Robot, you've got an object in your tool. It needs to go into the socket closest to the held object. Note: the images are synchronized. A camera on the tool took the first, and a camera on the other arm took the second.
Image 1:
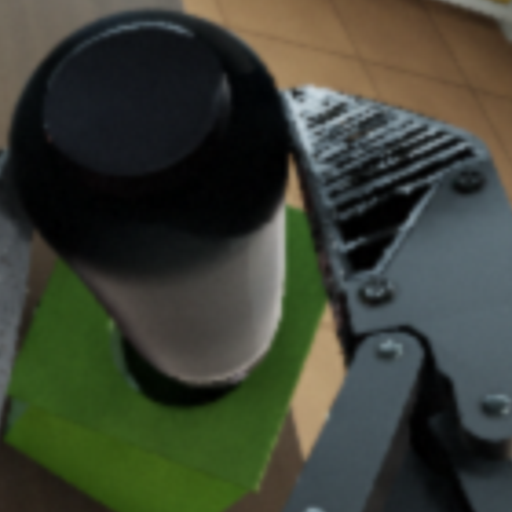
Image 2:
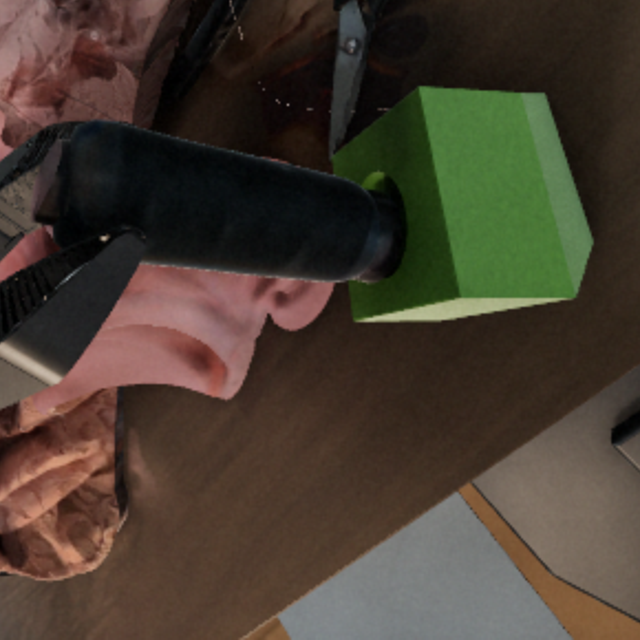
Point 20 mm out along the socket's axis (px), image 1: (180, 323)
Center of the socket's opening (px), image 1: (185, 331)
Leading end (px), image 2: (374, 236)
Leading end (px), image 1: (208, 323)
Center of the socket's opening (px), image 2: (378, 224)
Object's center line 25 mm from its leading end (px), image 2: (318, 226)
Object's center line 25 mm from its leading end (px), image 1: (199, 296)

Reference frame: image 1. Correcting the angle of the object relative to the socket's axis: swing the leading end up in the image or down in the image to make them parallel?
Up

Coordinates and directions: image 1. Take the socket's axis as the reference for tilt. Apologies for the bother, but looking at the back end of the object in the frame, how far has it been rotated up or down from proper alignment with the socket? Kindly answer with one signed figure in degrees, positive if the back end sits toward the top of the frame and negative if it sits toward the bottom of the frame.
+10°
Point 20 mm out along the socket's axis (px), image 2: (333, 223)
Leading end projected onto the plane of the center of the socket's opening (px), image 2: (385, 236)
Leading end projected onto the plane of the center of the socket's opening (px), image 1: (208, 325)
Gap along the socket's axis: 5.0 mm

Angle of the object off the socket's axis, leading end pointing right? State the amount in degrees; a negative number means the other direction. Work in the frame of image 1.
3

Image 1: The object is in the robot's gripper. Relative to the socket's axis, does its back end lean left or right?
Left
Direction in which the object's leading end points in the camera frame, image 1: [0.18, 0.43, 0.88]
